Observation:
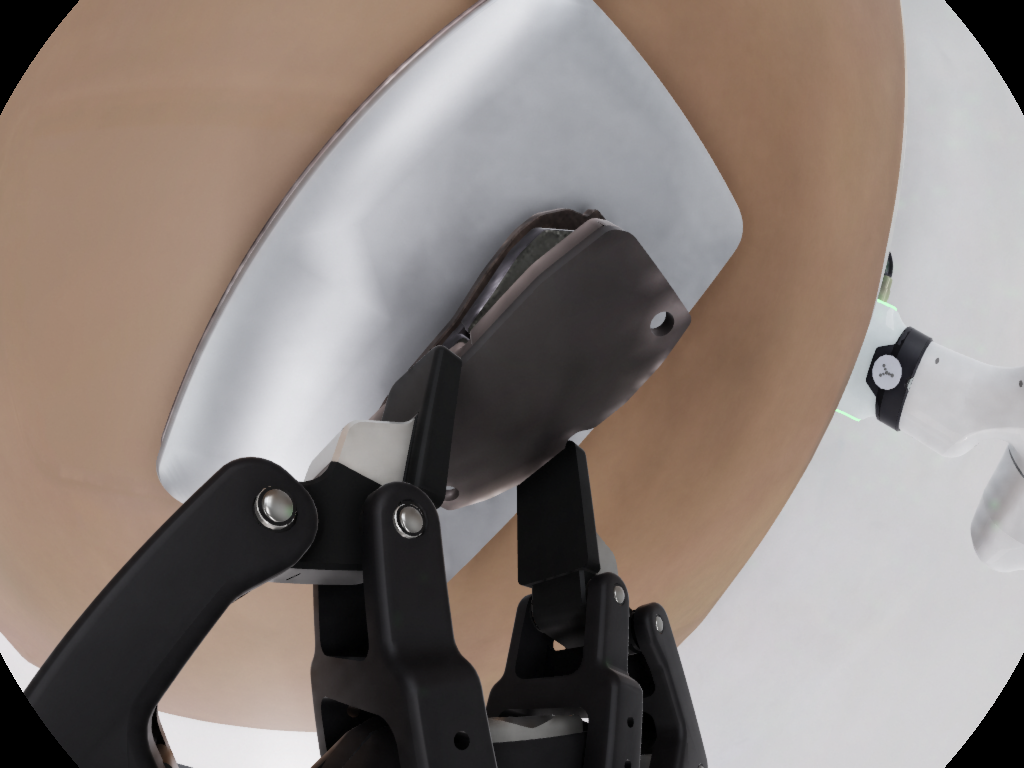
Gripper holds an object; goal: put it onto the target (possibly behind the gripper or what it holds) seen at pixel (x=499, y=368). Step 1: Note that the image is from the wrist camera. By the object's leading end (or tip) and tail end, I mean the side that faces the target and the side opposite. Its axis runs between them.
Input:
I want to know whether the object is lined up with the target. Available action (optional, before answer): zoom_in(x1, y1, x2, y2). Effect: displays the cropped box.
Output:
zoom_in(250, 0, 750, 500)
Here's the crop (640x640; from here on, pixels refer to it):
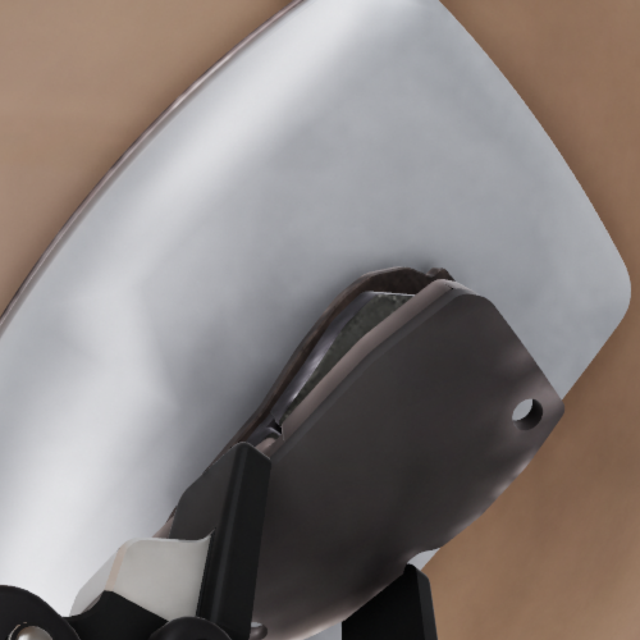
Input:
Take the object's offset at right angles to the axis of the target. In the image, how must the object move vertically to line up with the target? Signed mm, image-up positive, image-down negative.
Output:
-9.0 mm
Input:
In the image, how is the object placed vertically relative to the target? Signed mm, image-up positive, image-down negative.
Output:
+9.0 mm
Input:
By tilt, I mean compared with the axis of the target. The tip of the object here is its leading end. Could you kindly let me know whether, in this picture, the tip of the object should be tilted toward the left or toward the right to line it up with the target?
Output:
The tip should be tilted toward the left.
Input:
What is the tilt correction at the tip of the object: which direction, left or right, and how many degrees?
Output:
Left, 11.4°
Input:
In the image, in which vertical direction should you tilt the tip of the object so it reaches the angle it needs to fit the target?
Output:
Down
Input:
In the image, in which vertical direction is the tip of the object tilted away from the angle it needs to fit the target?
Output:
Up
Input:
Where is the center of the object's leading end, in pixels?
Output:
(317, 456)
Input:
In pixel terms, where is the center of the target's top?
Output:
(319, 472)
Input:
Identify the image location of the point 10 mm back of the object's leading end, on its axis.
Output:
(323, 482)
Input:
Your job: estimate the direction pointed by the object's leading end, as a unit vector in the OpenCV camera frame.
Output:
[-0.15, -0.55, 0.82]
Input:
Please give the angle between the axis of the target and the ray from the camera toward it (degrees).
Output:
29.6
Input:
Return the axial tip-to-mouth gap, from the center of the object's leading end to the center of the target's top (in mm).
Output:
11.5
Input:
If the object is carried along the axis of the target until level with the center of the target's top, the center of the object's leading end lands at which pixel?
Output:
(301, 438)
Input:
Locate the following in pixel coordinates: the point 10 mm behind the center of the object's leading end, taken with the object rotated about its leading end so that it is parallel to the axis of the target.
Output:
(334, 475)
